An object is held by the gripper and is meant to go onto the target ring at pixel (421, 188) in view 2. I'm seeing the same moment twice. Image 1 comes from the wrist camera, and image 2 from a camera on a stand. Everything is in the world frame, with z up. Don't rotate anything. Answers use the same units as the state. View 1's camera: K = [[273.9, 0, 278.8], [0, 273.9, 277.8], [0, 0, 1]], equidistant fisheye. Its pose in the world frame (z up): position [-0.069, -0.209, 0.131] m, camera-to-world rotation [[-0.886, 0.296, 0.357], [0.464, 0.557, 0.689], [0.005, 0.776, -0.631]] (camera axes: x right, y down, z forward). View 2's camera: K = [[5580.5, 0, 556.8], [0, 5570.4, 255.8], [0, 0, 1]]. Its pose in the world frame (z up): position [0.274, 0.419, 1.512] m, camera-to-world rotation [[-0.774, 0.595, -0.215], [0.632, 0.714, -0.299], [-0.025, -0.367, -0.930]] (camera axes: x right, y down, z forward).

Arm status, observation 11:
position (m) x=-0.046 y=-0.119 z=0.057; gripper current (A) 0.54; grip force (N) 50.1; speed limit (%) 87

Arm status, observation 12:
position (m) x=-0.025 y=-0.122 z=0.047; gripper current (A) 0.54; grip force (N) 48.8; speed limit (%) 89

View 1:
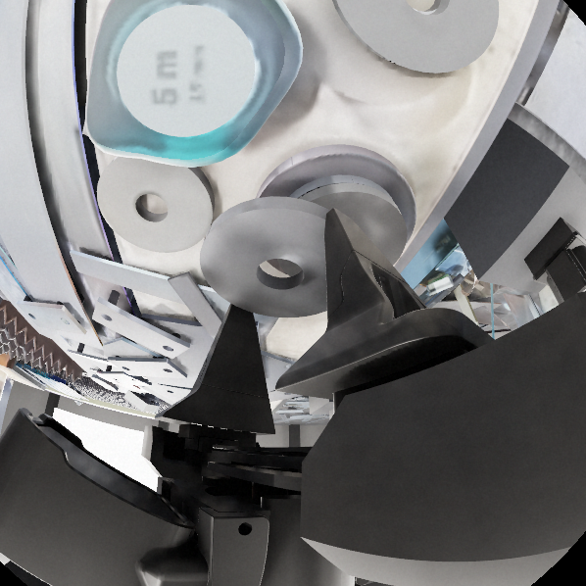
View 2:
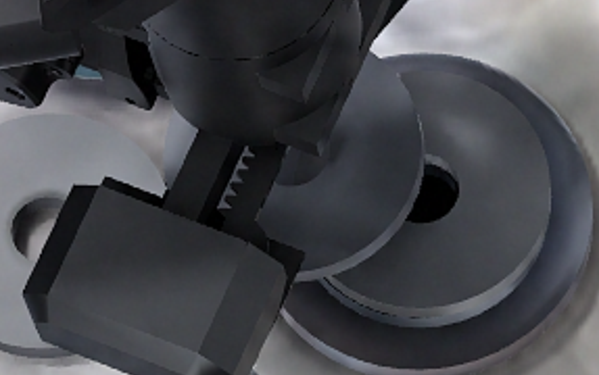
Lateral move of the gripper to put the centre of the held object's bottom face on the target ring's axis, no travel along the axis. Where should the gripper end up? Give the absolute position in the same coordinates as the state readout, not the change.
x=-0.051 y=-0.099 z=0.047
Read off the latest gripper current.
0.54 A
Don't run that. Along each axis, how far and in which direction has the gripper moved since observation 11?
x=0.021 y=-0.003 z=-0.010
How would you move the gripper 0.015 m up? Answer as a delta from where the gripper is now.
x=0.000 y=0.000 z=0.015
